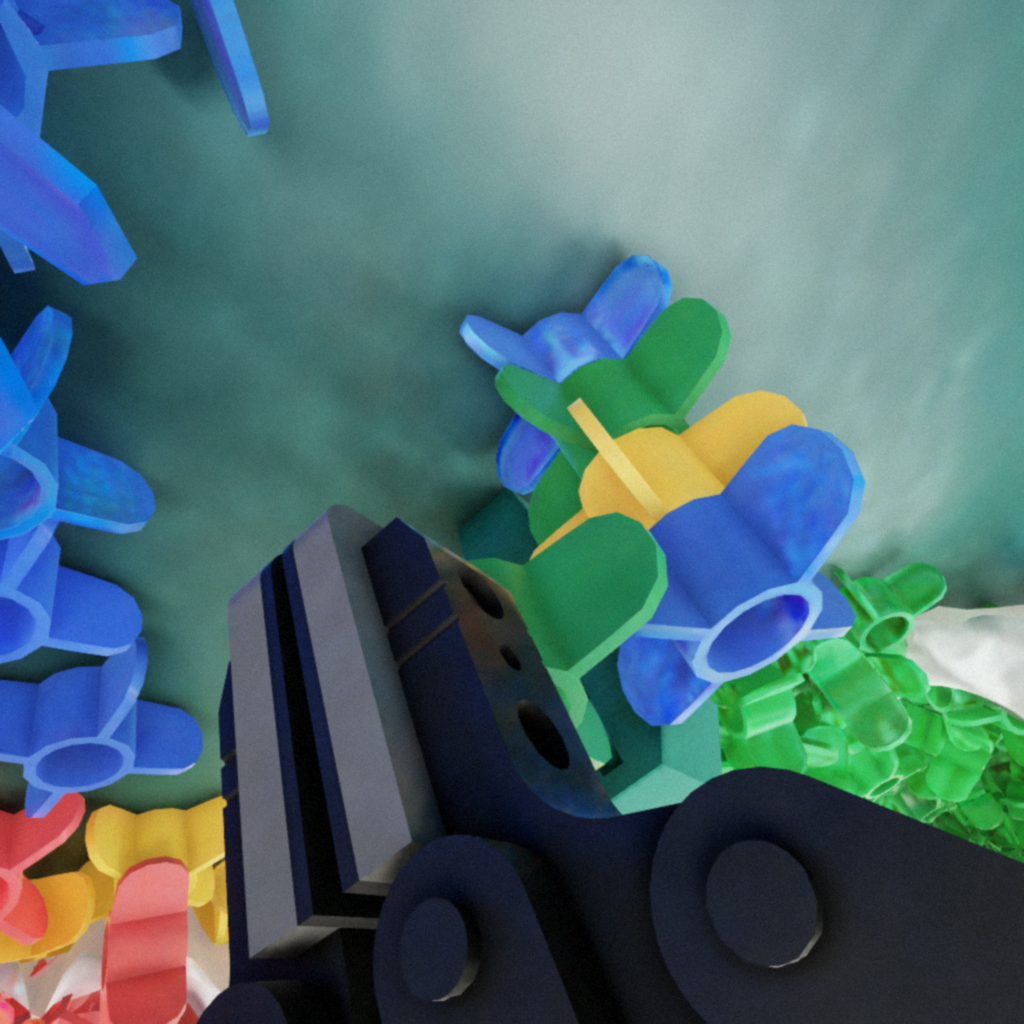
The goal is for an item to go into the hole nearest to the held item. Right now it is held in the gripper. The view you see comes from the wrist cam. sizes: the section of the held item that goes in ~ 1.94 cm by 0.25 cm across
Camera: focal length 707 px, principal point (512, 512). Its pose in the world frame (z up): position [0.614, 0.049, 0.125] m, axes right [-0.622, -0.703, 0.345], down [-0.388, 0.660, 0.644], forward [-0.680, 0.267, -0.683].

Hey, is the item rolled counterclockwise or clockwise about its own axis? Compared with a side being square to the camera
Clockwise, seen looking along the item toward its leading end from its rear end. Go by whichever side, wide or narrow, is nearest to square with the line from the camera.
clockwise

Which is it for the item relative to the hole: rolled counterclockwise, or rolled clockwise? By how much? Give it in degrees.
1 degree clockwise

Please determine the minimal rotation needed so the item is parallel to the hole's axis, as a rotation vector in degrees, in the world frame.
[-1, -6, 0]

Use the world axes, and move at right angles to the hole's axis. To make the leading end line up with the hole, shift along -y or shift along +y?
+y

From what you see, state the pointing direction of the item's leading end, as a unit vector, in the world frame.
[-0.99, 0.08, 0.11]

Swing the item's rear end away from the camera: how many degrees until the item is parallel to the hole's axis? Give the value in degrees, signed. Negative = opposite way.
-5

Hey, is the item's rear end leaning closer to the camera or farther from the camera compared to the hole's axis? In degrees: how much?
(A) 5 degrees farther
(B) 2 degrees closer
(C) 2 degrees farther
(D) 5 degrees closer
A

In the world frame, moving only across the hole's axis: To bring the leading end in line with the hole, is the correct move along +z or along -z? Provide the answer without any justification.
-z

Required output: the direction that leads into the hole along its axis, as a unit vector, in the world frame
[-1.00, 0.08, 0.00]

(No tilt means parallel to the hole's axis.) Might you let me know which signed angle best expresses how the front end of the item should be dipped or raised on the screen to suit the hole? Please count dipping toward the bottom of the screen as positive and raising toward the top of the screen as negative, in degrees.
-3°

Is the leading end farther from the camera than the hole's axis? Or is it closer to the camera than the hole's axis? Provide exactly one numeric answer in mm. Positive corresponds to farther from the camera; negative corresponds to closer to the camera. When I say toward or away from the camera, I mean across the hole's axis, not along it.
-13.3

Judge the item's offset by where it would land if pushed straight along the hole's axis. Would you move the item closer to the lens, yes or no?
No

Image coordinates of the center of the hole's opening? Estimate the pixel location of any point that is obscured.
(588, 719)

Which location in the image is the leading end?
(596, 730)

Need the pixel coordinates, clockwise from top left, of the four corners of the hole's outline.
(556, 681), (574, 668), (623, 762), (603, 776)

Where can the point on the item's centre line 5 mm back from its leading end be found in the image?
(579, 720)

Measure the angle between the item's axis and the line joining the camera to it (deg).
36

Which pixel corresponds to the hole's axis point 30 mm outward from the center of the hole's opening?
(497, 676)

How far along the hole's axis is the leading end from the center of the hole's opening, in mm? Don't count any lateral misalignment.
17.8 mm

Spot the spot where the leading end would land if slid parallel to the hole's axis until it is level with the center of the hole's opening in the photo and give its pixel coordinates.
(644, 752)

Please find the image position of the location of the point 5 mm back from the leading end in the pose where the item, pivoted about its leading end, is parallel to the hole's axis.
(581, 722)

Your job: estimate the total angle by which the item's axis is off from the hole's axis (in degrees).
6
